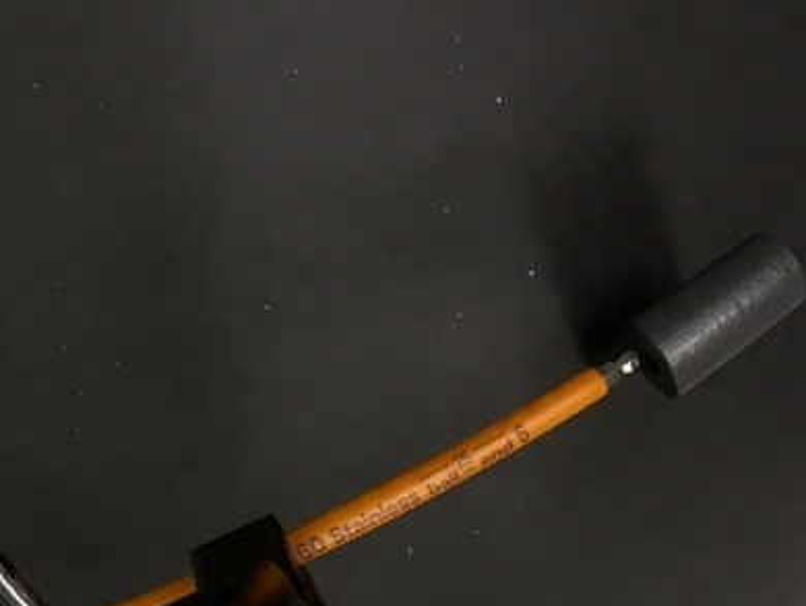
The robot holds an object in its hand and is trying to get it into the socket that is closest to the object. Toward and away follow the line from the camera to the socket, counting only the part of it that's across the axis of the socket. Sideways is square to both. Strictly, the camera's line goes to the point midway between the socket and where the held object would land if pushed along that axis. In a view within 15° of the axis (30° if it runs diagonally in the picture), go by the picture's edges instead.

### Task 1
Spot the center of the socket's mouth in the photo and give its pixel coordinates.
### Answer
(649, 361)
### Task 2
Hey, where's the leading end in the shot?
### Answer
(634, 357)
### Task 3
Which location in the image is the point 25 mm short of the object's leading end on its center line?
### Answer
(553, 407)
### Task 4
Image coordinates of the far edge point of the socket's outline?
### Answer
(645, 363)
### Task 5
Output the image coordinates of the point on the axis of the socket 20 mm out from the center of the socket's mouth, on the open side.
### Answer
(584, 404)
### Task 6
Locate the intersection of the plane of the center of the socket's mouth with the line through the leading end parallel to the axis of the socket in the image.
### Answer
(643, 351)
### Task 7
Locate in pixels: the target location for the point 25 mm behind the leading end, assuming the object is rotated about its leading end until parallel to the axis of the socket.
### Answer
(551, 411)
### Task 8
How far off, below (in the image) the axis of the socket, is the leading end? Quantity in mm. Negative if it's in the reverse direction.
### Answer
-2.9
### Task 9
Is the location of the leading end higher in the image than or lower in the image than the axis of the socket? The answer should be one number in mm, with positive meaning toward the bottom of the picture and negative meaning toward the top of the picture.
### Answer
-2.9
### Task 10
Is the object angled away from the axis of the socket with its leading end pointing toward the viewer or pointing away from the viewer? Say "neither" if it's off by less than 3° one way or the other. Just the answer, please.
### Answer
away
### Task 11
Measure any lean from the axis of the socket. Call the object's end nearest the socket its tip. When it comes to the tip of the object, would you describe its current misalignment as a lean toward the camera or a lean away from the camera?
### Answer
Away
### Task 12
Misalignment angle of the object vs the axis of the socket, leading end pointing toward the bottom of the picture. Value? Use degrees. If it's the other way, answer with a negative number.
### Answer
1
